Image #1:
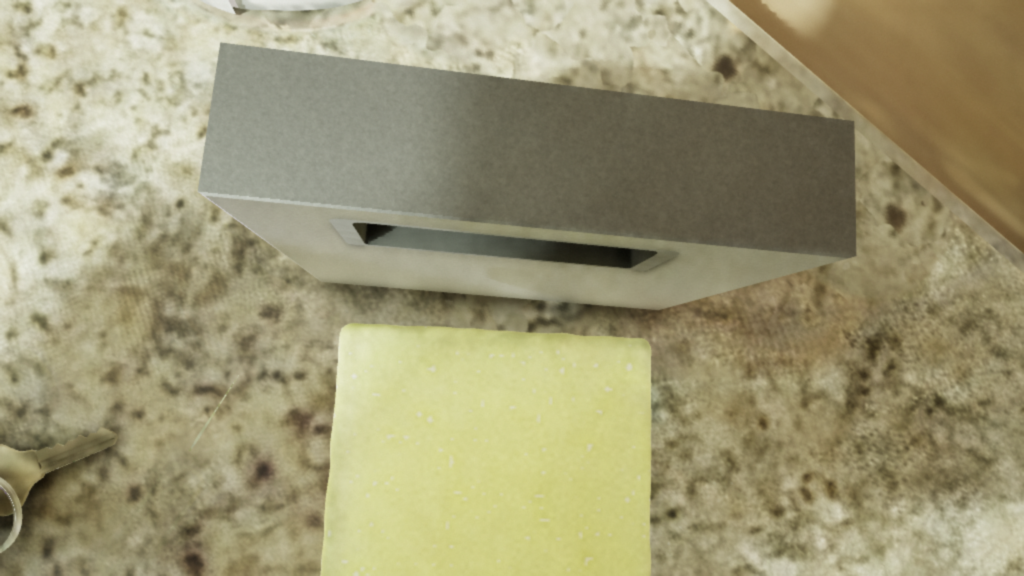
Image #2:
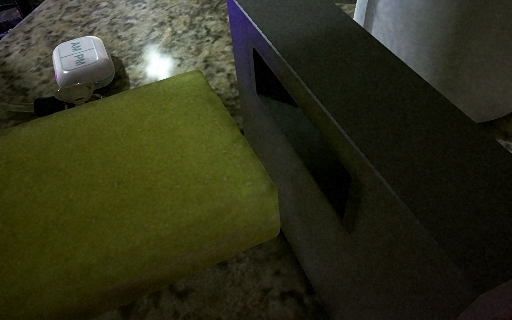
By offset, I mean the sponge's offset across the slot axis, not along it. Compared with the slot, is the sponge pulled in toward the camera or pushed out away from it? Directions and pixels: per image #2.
Pulled in

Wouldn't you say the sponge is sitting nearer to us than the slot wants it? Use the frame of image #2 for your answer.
Yes

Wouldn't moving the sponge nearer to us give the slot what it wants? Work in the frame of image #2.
No

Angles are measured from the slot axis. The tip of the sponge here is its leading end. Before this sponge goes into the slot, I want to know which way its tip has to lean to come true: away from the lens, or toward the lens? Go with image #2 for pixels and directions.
Toward the lens

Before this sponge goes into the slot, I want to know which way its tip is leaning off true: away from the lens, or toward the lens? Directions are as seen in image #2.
Away from the lens

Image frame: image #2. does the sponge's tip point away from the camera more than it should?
yes

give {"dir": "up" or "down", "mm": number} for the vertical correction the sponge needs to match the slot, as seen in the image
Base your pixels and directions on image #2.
{"dir": "down", "mm": 1.8}
